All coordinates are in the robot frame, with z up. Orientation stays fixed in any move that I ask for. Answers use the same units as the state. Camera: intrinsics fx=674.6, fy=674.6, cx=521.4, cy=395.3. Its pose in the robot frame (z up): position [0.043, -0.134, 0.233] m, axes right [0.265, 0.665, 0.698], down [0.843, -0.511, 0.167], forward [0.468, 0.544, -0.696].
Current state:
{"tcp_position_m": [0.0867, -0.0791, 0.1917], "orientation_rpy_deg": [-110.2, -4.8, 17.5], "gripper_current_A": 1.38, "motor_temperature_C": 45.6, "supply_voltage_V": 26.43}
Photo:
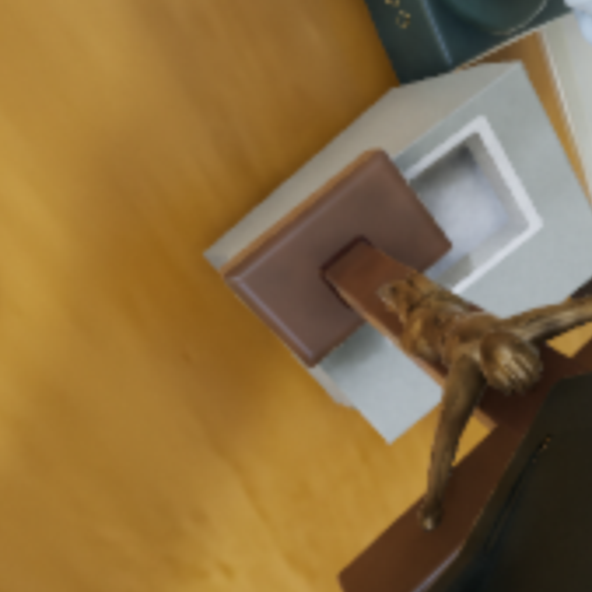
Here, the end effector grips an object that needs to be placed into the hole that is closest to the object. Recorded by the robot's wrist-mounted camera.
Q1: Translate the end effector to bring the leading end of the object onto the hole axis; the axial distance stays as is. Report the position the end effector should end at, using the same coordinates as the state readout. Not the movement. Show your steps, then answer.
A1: Now at [0.0867, -0.0791, 0.1917]
Move by [0.0061, 0.0297, 0.0098]
x: 0.0867 + 0.0061 = 0.0928
y: -0.0791 + 0.0297 = -0.0494
z: 0.1917 + 0.0098 = 0.2015
=> [0.0928, -0.0494, 0.2015]
